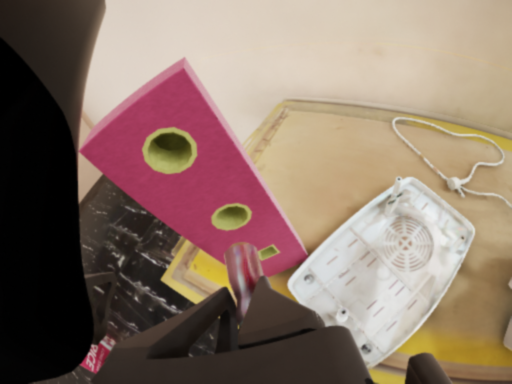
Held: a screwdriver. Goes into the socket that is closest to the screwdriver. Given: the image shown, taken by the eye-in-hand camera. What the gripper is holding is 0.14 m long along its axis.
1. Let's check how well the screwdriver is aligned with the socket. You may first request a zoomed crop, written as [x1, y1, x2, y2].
[150, 140, 330, 320]
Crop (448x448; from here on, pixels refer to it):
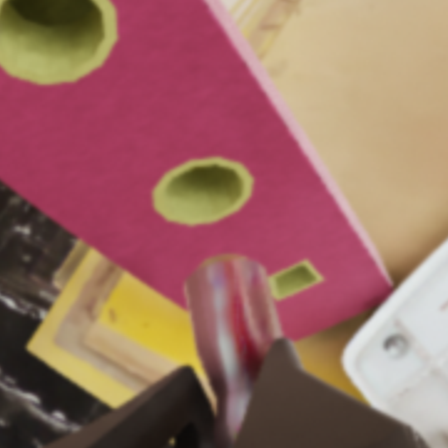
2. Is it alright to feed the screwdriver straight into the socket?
Not yet. Tilt the screwdriver's rear end 2 deg right and 5 deg closer to the camera, pivoting on its leading end. Shift the screwdriver 14.0 mm farther from the camera. Then guide it straight in.
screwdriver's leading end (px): [221, 265]
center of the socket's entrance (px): [203, 193]
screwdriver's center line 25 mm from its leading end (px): [242, 357]
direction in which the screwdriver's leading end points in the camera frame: [-0.22, -0.75, 0.62]
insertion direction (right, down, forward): [-0.25, -0.69, 0.68]
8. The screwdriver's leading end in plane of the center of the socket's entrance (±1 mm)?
no
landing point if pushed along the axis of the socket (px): [196, 164]
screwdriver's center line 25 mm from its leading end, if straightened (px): [245, 353]
